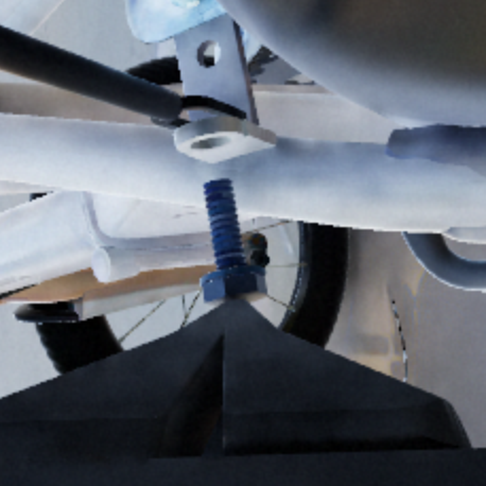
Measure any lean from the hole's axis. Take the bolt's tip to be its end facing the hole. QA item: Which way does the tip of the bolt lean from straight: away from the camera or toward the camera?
The tip leans 7° away from the camera.

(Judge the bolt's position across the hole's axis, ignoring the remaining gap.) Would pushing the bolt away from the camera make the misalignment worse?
Yes

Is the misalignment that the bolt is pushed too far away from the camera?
Yes

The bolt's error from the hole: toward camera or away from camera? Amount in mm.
Away from camera, 6.4 mm.
